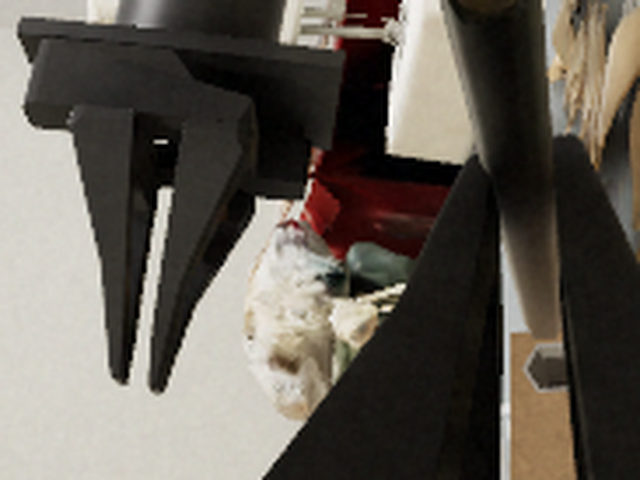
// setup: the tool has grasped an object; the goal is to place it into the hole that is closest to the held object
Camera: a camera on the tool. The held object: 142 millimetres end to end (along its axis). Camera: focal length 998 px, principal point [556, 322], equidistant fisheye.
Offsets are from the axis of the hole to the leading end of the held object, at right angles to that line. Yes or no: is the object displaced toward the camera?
Yes
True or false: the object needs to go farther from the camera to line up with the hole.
True
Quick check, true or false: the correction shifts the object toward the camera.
False
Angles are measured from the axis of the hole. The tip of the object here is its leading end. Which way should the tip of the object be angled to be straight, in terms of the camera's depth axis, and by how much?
Toward the camera, 17.5°
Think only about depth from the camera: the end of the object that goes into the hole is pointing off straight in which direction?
Away from the camera
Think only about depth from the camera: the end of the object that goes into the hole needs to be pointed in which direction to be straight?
Toward the camera
